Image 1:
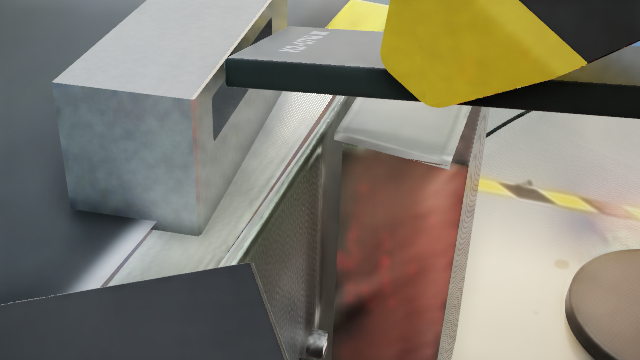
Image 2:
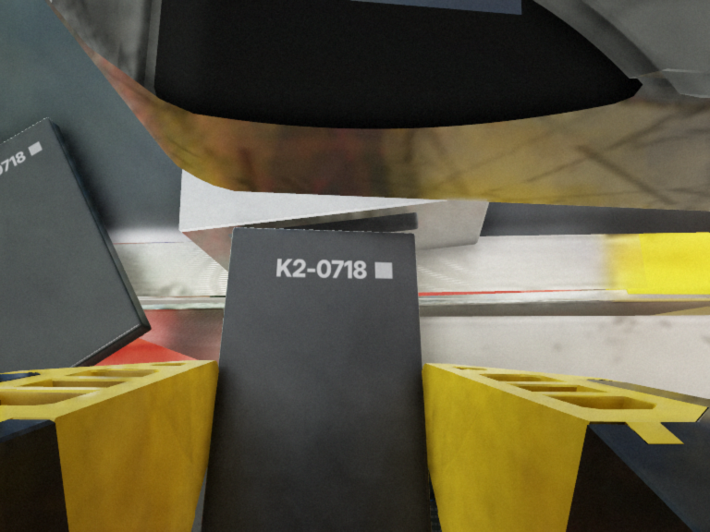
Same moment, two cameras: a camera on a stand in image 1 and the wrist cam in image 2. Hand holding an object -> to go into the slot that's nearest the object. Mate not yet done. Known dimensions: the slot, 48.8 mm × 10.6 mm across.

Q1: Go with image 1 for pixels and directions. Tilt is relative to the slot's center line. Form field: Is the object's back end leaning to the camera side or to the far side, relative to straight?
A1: The back end leans 5° to the camera side.
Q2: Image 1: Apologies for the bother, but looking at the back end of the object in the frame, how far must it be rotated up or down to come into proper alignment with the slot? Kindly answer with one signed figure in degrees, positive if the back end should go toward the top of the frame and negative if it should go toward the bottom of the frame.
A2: -2°
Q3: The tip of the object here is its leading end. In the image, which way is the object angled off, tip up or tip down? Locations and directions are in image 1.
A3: Tip down
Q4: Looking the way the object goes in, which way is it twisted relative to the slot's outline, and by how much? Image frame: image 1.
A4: Clockwise, 12°
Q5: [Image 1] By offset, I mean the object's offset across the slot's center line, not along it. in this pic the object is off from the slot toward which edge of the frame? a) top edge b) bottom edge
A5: a
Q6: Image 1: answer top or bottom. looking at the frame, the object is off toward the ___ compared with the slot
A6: top
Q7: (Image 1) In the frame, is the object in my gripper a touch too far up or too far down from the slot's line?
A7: up
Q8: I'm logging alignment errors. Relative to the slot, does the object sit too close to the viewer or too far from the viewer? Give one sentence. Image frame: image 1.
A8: It sits too close to the viewer.
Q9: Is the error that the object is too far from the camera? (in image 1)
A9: No
